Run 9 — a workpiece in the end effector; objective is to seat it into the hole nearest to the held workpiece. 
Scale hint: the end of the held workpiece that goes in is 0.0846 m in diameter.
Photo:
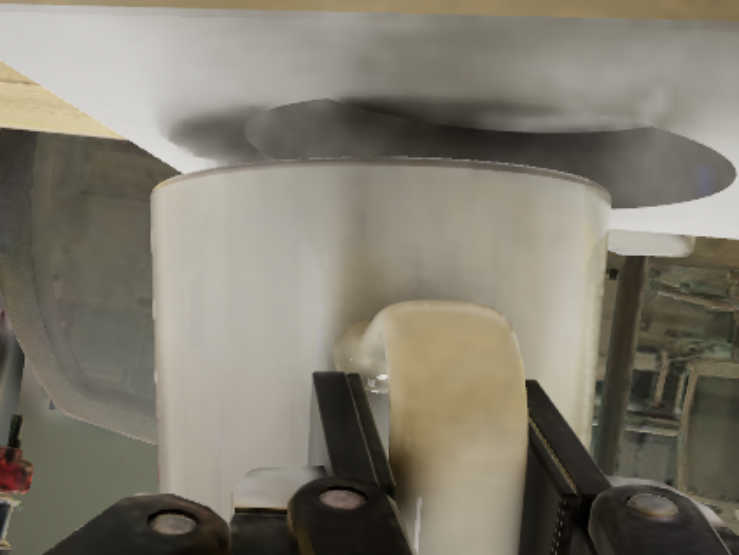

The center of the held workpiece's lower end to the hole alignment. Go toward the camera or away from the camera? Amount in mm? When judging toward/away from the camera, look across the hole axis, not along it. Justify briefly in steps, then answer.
Leading end at (373, 196), hole at (477, 161)
Gap along the axis ≈ 7.2 mm
Pushed straight in, it lands at (379, 158)
Its miss has a component of 7.3 px away from the camera
Scale that way ≈ 1.15 px/mm
Offset = 7.3 / 1.15 = 6.3 mm
Answer: 6.3 mm toward

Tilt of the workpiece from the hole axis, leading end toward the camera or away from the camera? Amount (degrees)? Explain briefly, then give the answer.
If it were straight, the workpiece would be seen about 80° from end-on
It's seen about 81° from end-on
Its back end leans 81 - 80 = 1° away from the camera, so its leading end points toward the camera
Answer: 1 degree toward

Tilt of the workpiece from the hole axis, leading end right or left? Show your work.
Leading end at (373, 196)
30 mm back along its center line: (369, 356)
If it were straight, that would be at (351, 354)
The difference has a component of 18.1 px right
At about 5.39 px/mm, that's 18.1 / 5.39 = 3.4 mm
Its back end leans asin(3.4 / 30) = 7° that way, so its leading end points left
Answer: Left
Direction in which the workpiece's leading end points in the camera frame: [0.03, -1.00, 0.01]
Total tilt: 7 degrees
